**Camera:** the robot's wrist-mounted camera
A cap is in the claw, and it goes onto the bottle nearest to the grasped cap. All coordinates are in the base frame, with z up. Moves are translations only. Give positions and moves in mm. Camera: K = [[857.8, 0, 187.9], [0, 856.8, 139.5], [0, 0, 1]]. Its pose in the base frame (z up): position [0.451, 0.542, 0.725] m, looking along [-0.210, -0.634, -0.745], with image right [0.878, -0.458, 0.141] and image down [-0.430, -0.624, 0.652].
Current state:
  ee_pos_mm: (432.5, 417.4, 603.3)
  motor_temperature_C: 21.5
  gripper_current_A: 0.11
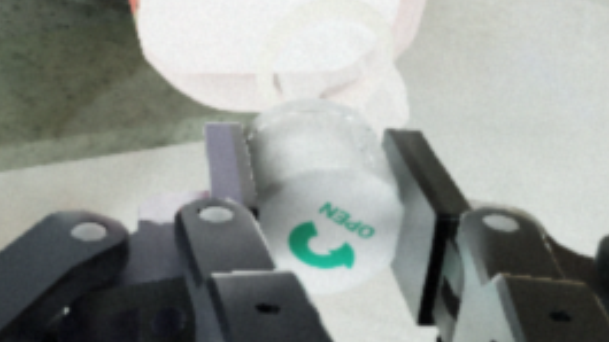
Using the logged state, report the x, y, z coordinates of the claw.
(432.5, 417.4, 603.3)

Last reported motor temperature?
21.5 C
